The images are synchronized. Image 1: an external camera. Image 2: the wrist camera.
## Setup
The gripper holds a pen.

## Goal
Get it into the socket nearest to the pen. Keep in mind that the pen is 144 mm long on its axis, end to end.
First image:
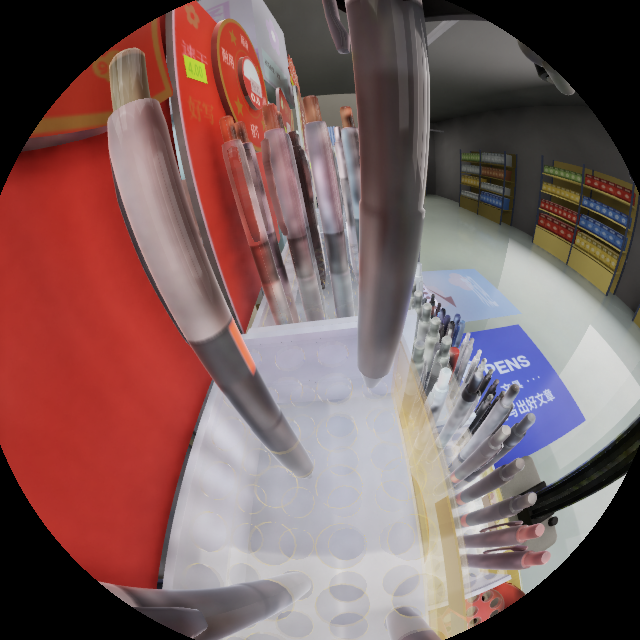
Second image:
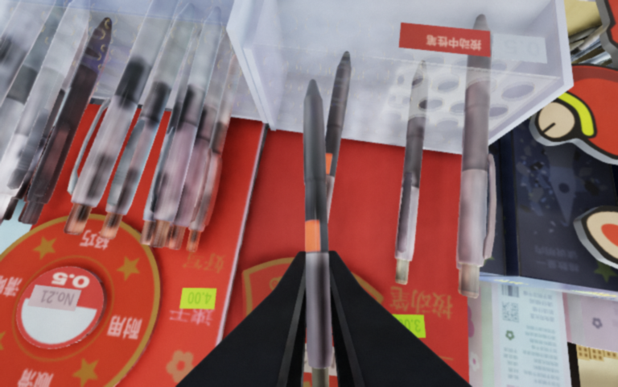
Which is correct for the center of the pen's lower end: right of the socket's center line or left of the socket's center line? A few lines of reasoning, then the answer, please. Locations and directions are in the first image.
Leading end at (370, 384), socket at (384, 381)
Gap along the axis ≈ 2.5 mm
Pushed straight in, it lands at (370, 388)
Its miss has a component of 13.2 px left
Scale that way ≈ 2.89 px/mm
Offset = 13.2 / 2.89 = 4.6 mm
Answer: left

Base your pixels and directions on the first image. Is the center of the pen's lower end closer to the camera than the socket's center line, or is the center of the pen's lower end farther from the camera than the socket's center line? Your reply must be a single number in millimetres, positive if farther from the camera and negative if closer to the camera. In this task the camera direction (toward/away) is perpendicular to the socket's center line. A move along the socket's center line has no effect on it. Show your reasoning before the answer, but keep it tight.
The first image: leading end at (370, 384), socket at (384, 381)
The second image: leading end at (312, 80), socket at (308, 68)
Let g be the gap along the axis, d the offset away from the first image's camera, and s the offset to the right in the first image
s ≈ -4.5 mm
In the first image it looks -1.6 mm out along the axis: 0.62 g + 0.78 d + 0.03 s = -1.6
In the second image it looks 3.5 mm across the axis (right is positive): -1.0 d + 0.06 s = 3.5
Solving: g = 2.4 mm, d = -3.8 mm
Answer: -3.8

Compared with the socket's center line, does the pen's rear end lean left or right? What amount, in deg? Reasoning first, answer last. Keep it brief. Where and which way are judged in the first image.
Leading end at (370, 384)
50 mm back along its center line: (389, 246)
If it were straight, that would be at (372, 229)
The difference has a component of 17.7 px right
At about 5.25 px/mm, that's 17.7 / 5.25 = 3.4 mm
Its rear end leans asin(3.4 / 50) = 4° that way, so its leading end points left
Answer: right, 4°

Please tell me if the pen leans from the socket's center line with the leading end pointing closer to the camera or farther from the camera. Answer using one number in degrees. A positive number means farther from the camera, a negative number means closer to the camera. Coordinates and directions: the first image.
10

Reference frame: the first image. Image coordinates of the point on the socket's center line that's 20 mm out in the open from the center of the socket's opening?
(388, 338)

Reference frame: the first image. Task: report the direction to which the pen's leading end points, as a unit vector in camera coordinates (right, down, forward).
[0.09, 0.68, 0.73]

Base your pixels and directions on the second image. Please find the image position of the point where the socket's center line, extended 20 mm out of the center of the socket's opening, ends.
(301, 101)

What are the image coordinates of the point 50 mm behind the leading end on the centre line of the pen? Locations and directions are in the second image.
(314, 167)

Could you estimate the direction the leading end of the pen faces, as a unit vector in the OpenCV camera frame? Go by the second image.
[-0.02, -0.95, 0.31]

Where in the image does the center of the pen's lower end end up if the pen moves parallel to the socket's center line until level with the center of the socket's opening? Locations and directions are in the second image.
(313, 76)
